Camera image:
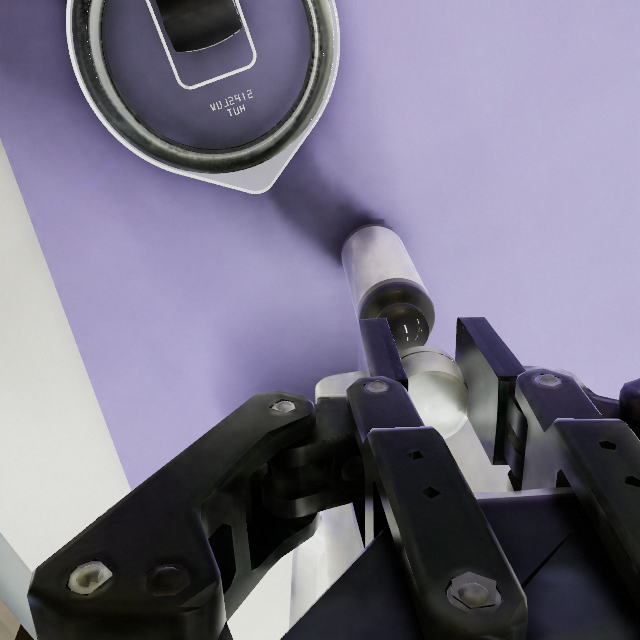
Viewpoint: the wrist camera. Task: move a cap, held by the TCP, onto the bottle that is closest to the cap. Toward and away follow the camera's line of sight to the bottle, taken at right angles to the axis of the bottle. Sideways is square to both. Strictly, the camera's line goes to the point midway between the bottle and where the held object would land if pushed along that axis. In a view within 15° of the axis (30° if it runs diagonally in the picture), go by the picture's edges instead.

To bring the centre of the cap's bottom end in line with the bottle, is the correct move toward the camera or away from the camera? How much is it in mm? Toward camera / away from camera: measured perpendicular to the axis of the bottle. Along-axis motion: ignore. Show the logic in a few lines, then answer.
Leading end at (420, 381), bottle at (402, 333)
Gap along the axis ≈ 24.2 mm
Pushed straight on, it lands at (404, 338)
Its miss has a component of 5.0 px away from the camera
Scale that way ≈ 2.91 px/mm
Offset = 5.0 / 2.91 = 1.7 mm
Answer: Toward, 1.7 mm
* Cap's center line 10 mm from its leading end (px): (427, 401)
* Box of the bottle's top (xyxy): [375, 309, 429, 357]
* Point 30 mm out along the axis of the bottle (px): (422, 388)
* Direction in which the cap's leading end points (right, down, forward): [-0.04, -0.40, 0.92]
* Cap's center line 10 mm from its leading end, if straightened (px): (427, 403)
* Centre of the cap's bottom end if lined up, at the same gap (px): (418, 376)
